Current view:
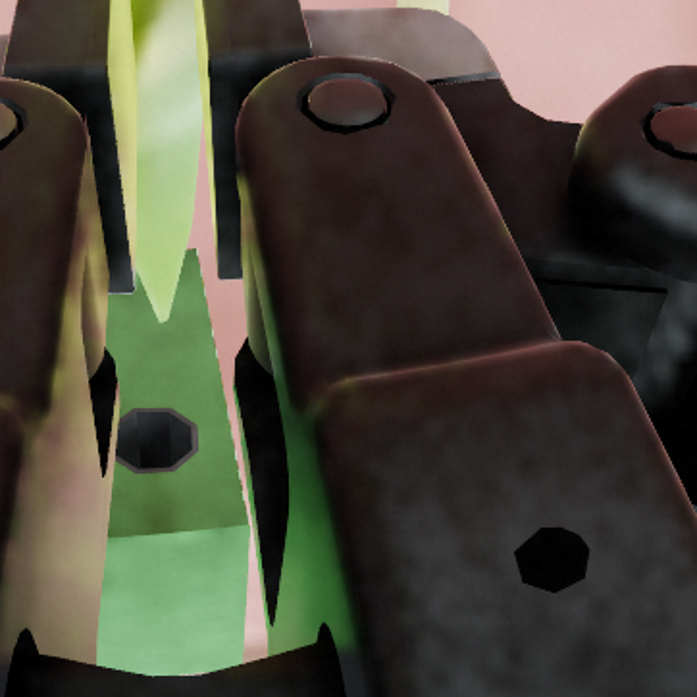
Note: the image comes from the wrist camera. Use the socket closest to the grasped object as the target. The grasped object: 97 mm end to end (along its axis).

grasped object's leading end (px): (162, 321)
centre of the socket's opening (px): (151, 439)
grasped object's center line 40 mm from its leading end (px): (152, 37)
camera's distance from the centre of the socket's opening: 14.5 cm
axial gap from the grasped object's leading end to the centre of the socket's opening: 2.74 cm
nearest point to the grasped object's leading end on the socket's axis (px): (142, 303)
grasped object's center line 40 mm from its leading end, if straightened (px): (146, 31)
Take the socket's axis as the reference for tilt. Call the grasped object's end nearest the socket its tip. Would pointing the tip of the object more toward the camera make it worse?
No
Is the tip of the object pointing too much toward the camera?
No
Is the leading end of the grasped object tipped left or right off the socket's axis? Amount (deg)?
left, 0.8°
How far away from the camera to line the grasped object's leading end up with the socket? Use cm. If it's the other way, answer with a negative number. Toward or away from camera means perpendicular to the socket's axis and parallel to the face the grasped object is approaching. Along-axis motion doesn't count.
0.35
